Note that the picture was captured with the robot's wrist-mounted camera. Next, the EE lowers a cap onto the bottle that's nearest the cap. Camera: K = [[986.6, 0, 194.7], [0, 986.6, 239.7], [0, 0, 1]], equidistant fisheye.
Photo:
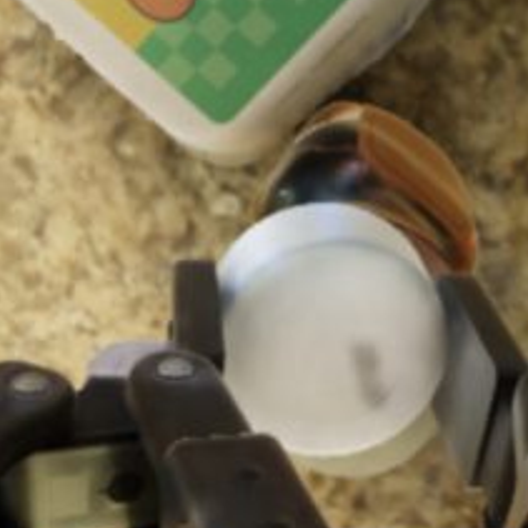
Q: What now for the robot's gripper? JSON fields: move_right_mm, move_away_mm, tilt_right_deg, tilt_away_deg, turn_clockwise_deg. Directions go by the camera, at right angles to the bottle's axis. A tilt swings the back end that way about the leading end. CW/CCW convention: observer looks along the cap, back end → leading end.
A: {"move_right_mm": 7.6, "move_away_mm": 23.0, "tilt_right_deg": -10, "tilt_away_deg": 7, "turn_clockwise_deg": 0}

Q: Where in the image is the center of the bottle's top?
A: [348, 405]

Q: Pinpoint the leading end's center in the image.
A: [320, 312]

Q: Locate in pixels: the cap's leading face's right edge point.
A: [429, 318]

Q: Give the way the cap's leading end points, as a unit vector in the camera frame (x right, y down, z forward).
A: [0.00, -0.29, 0.96]

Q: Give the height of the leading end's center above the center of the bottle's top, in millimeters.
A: 6.3 mm

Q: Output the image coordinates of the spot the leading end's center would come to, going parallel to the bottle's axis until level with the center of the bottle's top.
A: [322, 296]

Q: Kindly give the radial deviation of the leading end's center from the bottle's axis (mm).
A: 24.2 mm
